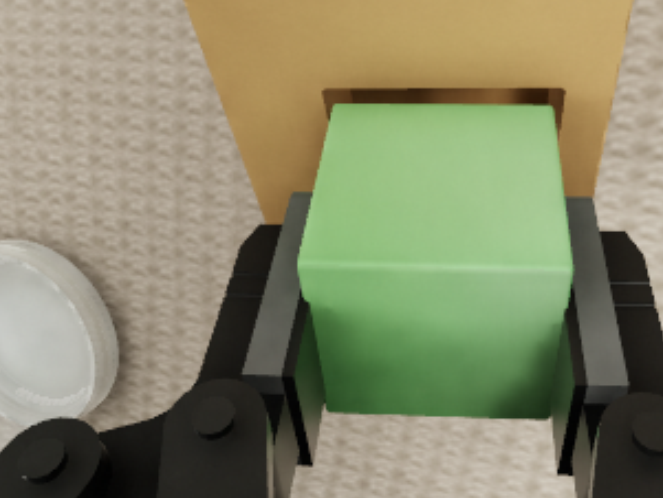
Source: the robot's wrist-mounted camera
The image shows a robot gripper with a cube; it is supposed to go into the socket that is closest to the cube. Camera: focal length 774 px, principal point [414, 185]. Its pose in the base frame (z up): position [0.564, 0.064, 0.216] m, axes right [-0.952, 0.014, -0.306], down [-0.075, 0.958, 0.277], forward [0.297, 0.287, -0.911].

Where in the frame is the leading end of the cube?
[443, 184]
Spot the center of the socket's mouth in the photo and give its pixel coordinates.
[445, 165]
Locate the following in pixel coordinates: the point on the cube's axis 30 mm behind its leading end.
[436, 318]
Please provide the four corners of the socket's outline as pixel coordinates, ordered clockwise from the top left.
[321, 88], [566, 87], [547, 228], [351, 227]
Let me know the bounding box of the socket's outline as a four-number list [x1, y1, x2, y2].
[321, 87, 566, 228]
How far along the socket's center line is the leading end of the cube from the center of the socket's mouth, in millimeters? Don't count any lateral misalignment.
7.6 mm
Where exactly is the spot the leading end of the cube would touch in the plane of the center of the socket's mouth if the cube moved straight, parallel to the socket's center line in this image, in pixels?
[444, 151]
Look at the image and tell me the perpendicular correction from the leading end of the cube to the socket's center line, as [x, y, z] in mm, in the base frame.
[0.4, 3.4, -2.4]
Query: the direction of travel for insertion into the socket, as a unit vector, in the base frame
[0.19, -0.58, -0.79]
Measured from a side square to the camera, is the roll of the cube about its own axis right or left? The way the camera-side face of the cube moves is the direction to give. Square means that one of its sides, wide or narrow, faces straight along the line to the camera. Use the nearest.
left
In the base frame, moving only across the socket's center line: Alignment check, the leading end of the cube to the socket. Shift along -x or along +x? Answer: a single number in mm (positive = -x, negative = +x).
-0.4
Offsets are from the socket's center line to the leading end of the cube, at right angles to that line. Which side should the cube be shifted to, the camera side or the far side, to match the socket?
The far side, 4.1 mm.
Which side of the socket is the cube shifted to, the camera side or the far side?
The camera side, 4.1 mm.
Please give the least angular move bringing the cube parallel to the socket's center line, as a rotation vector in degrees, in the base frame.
[-10, 0, -2]
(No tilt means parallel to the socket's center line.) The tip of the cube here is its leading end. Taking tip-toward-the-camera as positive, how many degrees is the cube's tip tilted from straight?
-10 degrees
